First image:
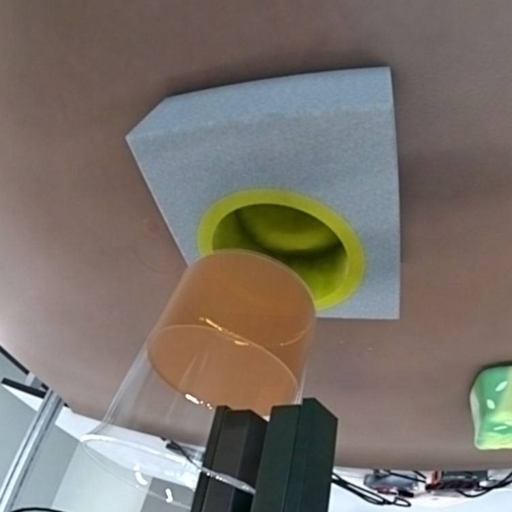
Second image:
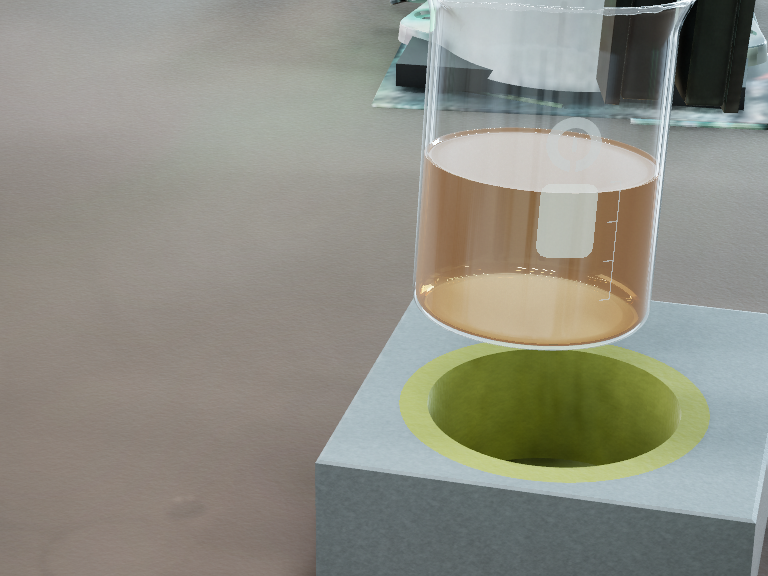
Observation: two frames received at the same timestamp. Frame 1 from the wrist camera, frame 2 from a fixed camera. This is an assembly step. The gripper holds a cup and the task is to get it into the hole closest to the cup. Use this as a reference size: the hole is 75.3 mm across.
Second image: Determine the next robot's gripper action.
Tilt the cup's rear end 2° left and 5° toward the camera, pivoting on its leading end. Move the cup 8.4 mm right and 2.3 mm toward the camera. Then slide it straight in.

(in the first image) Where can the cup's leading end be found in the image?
[248, 299]

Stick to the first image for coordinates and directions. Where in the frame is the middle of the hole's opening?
[278, 259]

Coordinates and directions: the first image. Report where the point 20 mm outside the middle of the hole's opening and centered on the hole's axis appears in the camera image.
[269, 287]

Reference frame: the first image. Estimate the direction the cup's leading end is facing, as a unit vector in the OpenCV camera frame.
[0.22, -0.63, 0.74]

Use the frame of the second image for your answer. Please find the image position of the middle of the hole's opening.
[554, 404]

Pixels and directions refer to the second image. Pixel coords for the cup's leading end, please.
[529, 312]

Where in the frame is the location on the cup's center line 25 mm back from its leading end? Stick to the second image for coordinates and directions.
[536, 231]

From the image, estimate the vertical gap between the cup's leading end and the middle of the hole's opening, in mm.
28.9

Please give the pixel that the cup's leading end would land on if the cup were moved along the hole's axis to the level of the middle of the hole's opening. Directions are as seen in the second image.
[526, 399]

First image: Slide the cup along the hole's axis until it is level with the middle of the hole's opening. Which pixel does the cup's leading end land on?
[263, 258]
